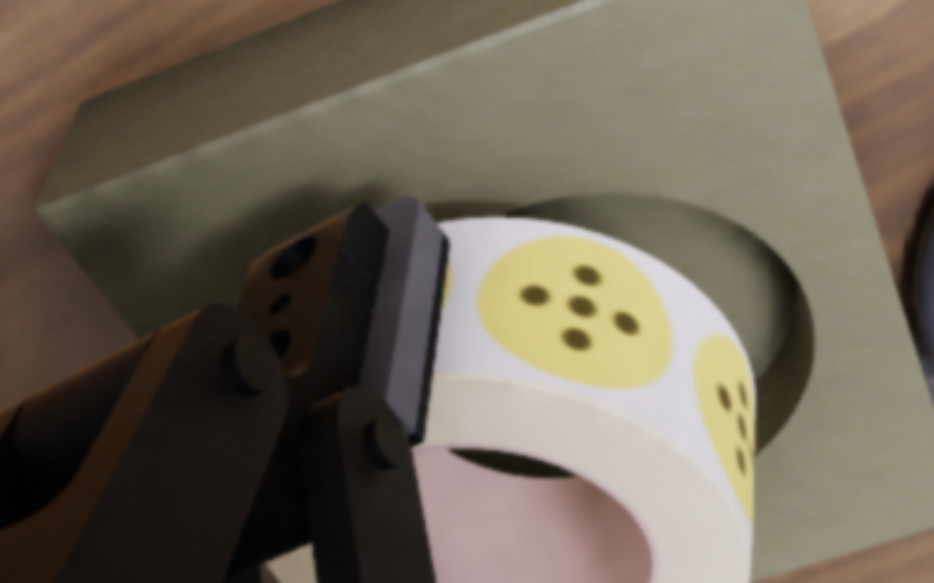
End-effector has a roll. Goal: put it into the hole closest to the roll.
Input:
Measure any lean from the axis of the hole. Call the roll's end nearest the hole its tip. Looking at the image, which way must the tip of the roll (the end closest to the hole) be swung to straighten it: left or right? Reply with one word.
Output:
left
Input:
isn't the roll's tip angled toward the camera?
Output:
yes
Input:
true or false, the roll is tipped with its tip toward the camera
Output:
true
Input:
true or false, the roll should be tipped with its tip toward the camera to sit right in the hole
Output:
false
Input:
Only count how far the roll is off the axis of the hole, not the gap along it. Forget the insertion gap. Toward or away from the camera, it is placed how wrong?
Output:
Too much toward the camera
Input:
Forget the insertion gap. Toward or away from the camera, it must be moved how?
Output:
Away from the camera
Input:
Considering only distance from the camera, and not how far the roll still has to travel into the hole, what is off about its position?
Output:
It is too close to the camera
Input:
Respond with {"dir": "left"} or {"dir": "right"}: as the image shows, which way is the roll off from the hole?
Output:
{"dir": "left"}
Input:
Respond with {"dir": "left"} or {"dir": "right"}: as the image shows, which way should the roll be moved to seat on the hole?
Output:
{"dir": "right"}
